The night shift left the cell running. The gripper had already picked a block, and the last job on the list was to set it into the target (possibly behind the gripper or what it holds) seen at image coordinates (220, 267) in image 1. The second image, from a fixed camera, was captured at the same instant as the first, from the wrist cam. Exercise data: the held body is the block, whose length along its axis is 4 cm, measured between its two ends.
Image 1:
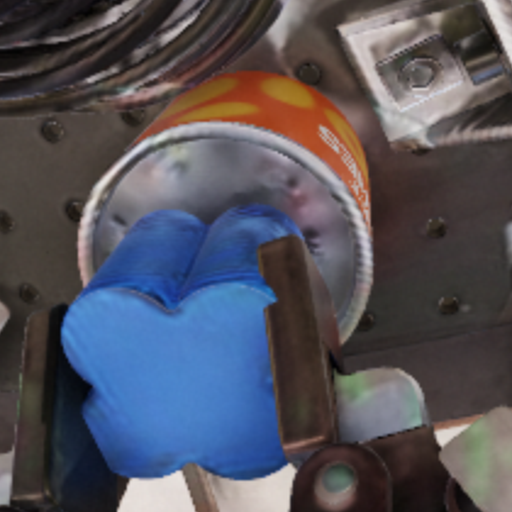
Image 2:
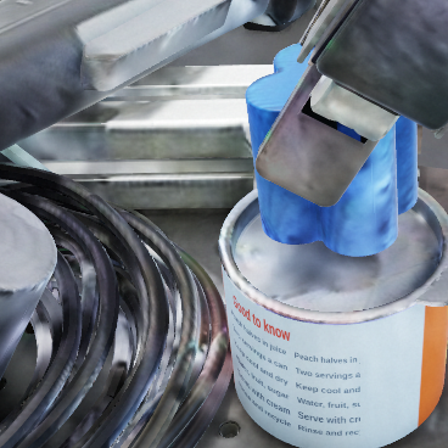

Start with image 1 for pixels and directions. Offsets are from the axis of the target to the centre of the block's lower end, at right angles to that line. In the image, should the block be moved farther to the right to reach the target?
No

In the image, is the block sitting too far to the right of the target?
Yes

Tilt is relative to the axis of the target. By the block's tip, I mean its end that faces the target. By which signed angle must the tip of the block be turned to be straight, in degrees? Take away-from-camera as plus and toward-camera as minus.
-5°

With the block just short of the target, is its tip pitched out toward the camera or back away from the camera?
Back away from the camera

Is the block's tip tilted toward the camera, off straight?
No.
